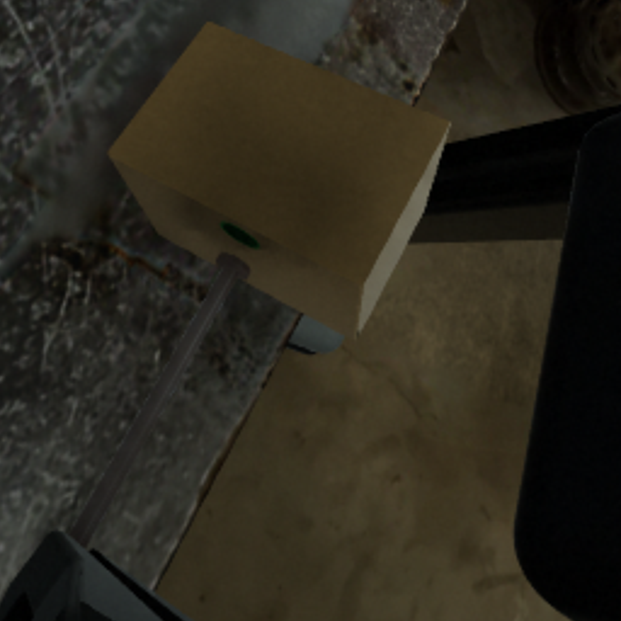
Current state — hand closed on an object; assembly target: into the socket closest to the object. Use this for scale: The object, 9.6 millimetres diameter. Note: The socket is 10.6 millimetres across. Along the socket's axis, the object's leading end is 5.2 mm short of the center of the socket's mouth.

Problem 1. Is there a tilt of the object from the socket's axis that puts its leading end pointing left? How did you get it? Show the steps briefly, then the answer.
Leading end at (236, 260)
50 mm back along its center line: (131, 444)
If it were straight, that would be at (123, 440)
The difference has a component of 9.0 px right
At about 4.42 px/mm, that's 9.0 / 4.42 = 2.0 mm
Its rear end leans asin(2.0 / 50) = 2° that way, so its leading end points left
So: yes
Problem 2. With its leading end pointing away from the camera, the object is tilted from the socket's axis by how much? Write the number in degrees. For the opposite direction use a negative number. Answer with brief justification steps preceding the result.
If it were straight, the object would be seen about 77° from end-on
It's seen about 68° from end-on
Its rear end leans 77 - 68 = 9° closer to the camera, so its leading end points farther from the camera
So: +9
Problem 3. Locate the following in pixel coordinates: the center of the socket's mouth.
(239, 235)
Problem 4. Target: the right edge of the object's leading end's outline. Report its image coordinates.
(252, 269)
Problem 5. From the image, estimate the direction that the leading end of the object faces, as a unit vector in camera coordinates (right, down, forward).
[0.43, -0.76, 0.49]
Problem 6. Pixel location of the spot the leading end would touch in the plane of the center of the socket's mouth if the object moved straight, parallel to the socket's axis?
(246, 244)
